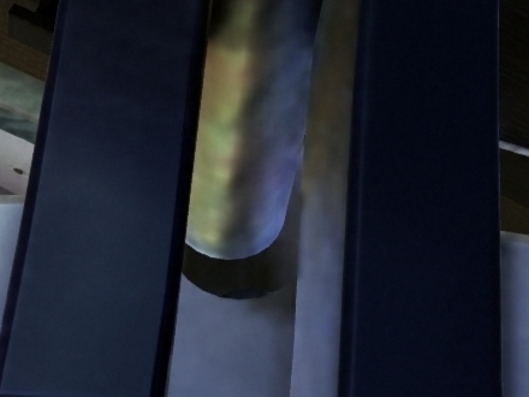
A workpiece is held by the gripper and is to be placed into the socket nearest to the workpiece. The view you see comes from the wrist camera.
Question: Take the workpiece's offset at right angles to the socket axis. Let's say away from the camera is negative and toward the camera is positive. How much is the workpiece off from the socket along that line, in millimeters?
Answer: +4 mm
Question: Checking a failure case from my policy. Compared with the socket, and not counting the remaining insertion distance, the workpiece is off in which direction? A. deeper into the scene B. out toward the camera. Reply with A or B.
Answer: B
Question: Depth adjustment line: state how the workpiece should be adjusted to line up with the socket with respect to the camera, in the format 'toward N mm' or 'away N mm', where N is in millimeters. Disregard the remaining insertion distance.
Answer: away 4 mm
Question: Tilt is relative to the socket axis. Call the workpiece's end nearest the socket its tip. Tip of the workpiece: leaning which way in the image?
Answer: Left
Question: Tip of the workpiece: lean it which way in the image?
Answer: Right
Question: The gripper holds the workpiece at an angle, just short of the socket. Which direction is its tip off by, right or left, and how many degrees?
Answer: Left, 7 degrees
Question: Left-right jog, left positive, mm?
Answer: -1 mm
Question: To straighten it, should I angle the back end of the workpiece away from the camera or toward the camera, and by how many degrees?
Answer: Toward the camera, 2 degrees
